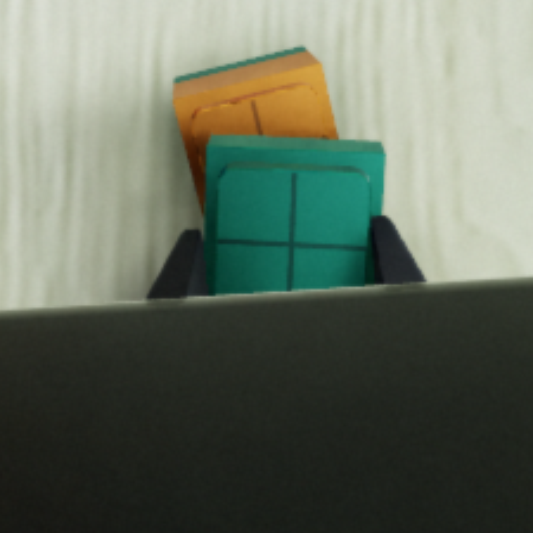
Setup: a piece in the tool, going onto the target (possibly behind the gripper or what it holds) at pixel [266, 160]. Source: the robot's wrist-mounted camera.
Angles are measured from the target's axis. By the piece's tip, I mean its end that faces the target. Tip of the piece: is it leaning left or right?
Right.

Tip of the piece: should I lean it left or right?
Left.

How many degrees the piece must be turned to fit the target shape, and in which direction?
15° counterclockwise

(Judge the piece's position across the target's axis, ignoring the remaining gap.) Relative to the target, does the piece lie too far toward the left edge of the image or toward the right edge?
It lies too far toward the right edge.

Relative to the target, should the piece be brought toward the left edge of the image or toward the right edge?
It should be brought toward the left edge.

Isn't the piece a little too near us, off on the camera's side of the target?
No

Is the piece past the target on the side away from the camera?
Yes

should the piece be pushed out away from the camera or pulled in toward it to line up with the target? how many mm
pulled in toward the camera, 8.3 mm

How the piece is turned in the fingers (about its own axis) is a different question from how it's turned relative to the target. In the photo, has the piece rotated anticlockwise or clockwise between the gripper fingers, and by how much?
It has rotated 7° clockwise between the fingers.
